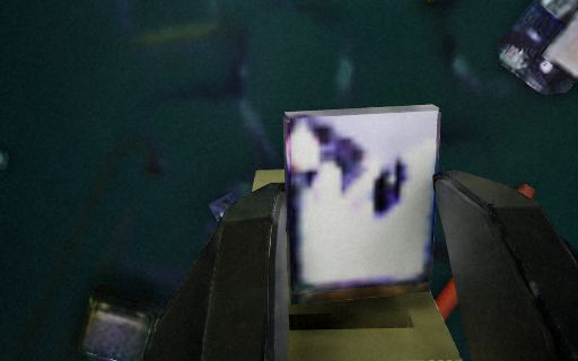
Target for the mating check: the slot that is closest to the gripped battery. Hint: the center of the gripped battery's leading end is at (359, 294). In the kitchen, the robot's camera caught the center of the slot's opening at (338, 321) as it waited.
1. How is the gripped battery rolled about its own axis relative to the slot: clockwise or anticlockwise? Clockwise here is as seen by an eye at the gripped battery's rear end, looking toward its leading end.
anticlockwise
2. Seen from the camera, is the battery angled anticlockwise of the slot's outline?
Yes
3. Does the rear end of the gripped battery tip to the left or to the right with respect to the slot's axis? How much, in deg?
0°
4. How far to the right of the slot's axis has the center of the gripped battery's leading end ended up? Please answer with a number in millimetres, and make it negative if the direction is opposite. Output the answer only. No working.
4.0
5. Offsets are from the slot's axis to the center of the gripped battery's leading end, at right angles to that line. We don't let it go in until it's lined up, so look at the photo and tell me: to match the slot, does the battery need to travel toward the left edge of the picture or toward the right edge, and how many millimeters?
Toward the left edge, 4.0 mm
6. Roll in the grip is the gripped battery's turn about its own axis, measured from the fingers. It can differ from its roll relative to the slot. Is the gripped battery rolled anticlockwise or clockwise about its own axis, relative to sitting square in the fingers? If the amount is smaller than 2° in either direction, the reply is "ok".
anticlockwise
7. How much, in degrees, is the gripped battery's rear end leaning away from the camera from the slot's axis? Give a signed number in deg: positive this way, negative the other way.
0
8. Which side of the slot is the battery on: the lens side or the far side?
the lens side
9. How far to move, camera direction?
0.7 mm away from the camera.
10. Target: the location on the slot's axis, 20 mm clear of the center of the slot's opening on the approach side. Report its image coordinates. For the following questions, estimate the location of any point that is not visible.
(338, 228)
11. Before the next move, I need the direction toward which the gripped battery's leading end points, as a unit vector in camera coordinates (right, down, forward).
[0.02, 0.95, 0.30]
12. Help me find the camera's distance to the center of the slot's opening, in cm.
11.9 cm
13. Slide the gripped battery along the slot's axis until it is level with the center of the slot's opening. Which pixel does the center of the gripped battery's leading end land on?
(359, 323)
